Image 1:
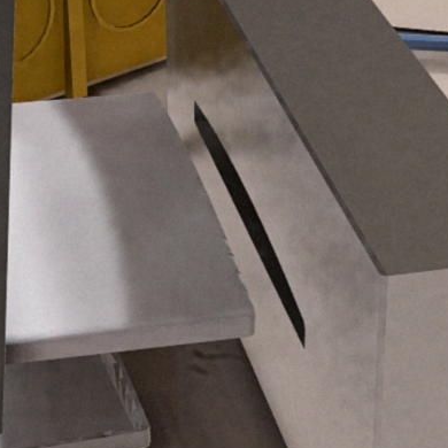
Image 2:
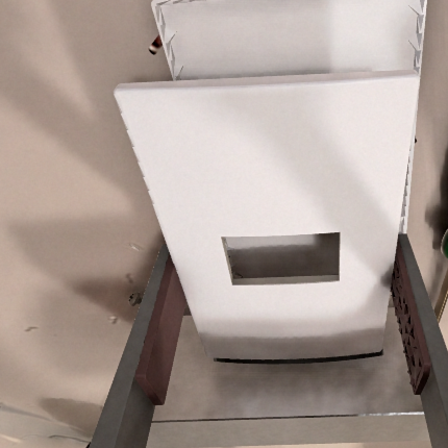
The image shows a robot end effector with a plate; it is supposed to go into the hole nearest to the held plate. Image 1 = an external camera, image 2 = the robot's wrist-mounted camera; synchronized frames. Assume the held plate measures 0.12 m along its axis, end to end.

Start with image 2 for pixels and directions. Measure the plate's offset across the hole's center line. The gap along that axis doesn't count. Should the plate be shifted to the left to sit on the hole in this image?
No
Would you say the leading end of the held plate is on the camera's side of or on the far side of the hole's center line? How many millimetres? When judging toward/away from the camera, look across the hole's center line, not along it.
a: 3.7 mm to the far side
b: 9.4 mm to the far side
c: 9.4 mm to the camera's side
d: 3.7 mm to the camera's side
d
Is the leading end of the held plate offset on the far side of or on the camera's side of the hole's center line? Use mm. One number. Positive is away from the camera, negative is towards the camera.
-3.7
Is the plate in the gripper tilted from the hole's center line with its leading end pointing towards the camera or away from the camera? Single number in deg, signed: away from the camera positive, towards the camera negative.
+1.0
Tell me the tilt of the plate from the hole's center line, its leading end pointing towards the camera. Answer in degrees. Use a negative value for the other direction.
-1.0
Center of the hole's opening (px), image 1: [243, 204]
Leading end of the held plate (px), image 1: [201, 193]
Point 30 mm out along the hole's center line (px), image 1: [68, 224]
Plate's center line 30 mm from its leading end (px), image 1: [22, 210]
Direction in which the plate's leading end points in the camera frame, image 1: [0.97, -0.10, 0.22]
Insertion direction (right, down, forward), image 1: [0.97, -0.12, 0.22]
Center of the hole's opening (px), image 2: [298, 356]
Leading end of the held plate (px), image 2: [293, 354]
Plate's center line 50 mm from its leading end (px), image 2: [285, 275]
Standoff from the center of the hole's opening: 7.6 mm
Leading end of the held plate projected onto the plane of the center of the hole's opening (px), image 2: [294, 363]
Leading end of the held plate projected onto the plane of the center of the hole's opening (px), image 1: [245, 188]
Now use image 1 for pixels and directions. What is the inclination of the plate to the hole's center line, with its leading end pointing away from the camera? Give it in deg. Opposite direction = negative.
+0.4
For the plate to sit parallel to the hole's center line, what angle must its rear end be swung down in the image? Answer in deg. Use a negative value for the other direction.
+0.9
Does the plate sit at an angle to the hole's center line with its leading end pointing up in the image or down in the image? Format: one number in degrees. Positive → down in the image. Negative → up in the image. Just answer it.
+0.9
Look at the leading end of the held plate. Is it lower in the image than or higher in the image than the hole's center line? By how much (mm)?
Higher, 2.6 mm
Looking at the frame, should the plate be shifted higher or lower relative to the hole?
Lower
